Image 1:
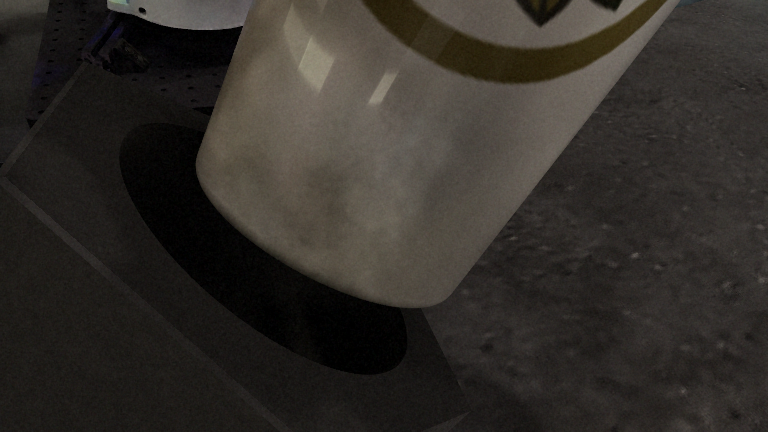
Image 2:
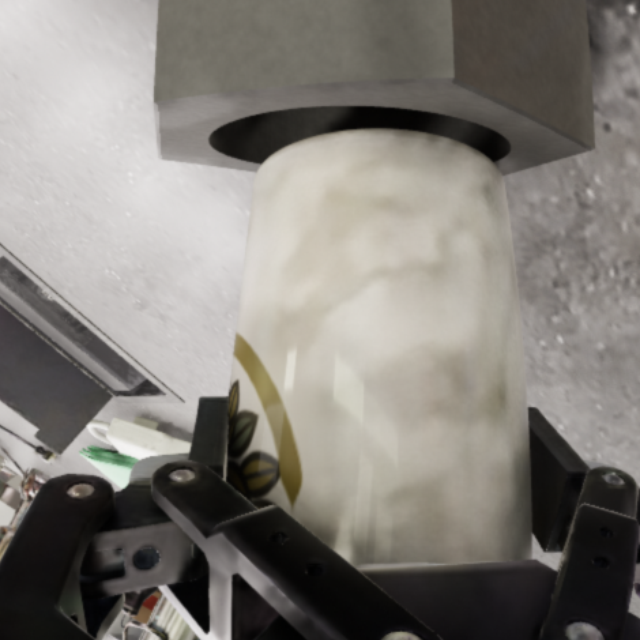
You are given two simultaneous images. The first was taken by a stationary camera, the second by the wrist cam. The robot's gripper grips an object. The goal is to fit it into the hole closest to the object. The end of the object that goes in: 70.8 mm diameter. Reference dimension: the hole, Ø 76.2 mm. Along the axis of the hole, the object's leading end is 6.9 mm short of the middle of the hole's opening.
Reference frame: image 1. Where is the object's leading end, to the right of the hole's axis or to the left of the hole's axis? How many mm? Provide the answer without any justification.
6.0 mm right
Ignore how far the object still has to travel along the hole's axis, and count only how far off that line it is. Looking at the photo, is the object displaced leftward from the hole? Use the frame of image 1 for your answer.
No
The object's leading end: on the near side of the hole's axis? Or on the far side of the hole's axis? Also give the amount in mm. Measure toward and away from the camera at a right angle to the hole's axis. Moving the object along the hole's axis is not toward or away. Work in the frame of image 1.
6.6 mm to the far side
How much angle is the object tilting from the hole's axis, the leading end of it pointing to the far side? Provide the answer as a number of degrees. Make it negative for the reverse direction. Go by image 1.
2
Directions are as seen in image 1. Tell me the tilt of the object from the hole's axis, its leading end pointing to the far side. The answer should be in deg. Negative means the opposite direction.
2
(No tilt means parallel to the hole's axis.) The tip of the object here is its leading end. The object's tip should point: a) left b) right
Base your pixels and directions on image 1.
a
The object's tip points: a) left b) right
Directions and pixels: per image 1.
b
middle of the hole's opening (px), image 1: (282, 237)
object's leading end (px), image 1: (327, 225)
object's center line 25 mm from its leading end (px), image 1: (378, 133)
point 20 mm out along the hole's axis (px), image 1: (339, 172)
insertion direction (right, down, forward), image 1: [-0.66, 0.72, 0.22]
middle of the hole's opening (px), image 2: (359, 146)
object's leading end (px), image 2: (378, 178)
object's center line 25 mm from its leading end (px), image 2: (379, 268)
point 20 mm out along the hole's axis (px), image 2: (358, 223)
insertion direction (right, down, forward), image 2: [0.02, -0.98, -0.18]
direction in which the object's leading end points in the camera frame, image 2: [0.03, -1.00, 0.03]
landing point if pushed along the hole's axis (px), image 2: (379, 153)
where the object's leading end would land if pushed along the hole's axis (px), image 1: (308, 246)
